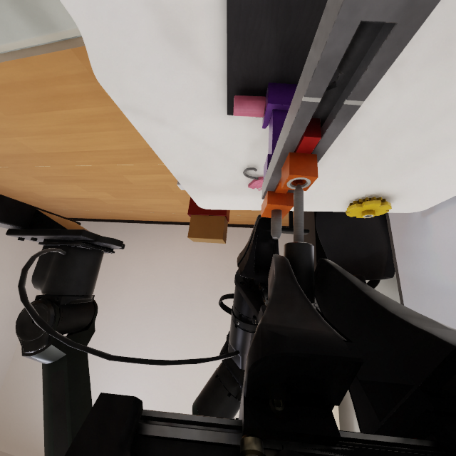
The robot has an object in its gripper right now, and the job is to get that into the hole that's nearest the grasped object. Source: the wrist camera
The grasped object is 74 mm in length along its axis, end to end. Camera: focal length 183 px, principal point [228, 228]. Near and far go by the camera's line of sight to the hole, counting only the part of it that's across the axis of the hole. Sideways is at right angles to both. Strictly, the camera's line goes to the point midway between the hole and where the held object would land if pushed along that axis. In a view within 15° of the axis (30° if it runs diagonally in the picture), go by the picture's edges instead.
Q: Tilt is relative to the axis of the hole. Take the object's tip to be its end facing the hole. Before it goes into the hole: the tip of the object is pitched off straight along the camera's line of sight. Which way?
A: Toward the lens
